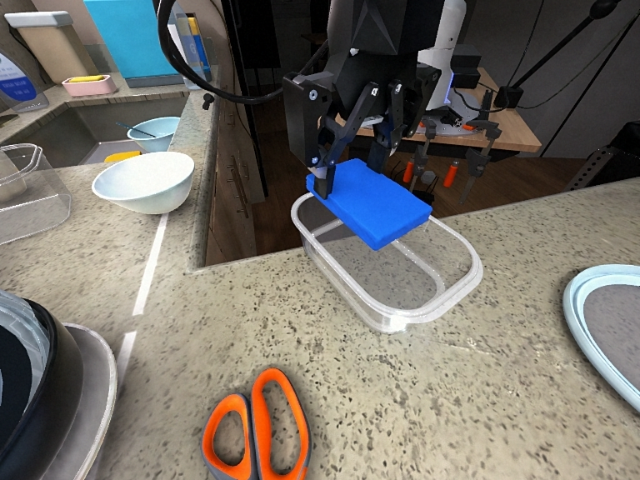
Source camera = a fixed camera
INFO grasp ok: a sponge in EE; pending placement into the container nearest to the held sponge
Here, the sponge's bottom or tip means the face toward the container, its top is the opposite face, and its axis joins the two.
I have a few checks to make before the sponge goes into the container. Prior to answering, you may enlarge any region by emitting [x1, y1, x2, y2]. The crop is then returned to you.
[190, 40, 550, 400]
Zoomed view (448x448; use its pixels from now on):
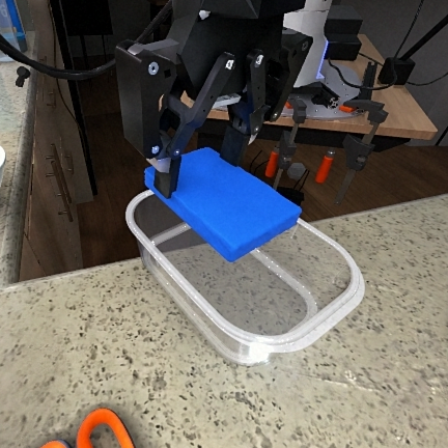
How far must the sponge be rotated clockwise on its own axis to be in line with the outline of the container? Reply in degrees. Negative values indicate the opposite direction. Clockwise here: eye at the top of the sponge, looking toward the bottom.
0
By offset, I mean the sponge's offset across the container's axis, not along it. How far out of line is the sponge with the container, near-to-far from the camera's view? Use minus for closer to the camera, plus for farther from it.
+18.4 mm
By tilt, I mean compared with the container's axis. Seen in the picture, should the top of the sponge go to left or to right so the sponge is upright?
left
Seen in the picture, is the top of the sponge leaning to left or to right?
right
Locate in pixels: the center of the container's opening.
(231, 233)
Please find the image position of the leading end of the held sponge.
(215, 203)
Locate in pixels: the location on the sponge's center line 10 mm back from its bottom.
(217, 193)
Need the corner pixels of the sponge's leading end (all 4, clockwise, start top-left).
(142, 183), (205, 161), (298, 226), (229, 265)
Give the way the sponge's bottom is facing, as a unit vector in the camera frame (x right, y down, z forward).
[-0.02, 0.68, 0.73]
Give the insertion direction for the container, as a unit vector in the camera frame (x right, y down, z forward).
[0.02, 0.70, 0.72]
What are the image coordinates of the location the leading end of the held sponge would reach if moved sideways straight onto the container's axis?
(233, 220)
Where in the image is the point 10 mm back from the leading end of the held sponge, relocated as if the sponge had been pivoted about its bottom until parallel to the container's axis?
(216, 193)
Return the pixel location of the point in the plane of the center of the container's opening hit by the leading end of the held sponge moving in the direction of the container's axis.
(213, 217)
